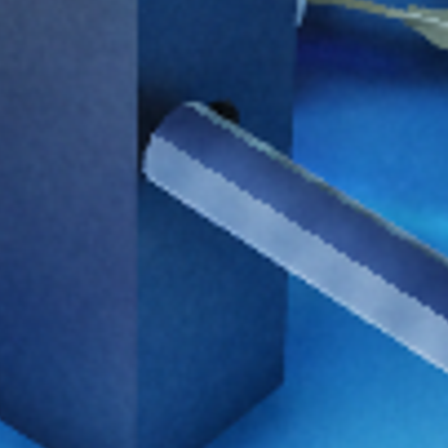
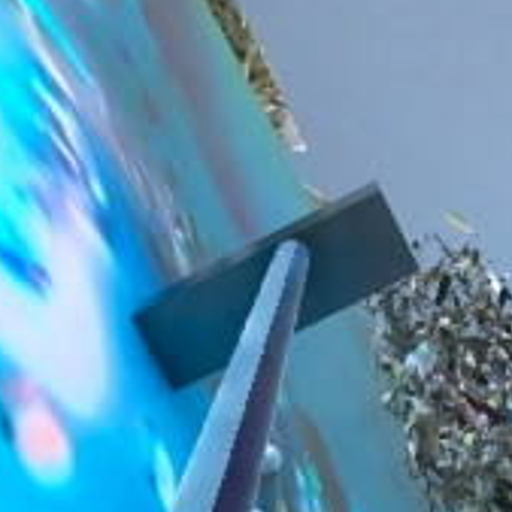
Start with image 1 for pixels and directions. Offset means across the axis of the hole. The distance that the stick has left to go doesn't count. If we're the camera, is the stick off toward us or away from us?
toward us
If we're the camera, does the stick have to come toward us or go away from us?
away from us
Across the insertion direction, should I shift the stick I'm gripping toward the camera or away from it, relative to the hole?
I should shift it away from the camera.
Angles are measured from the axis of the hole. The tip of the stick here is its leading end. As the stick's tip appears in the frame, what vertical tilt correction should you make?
Tip tilted down
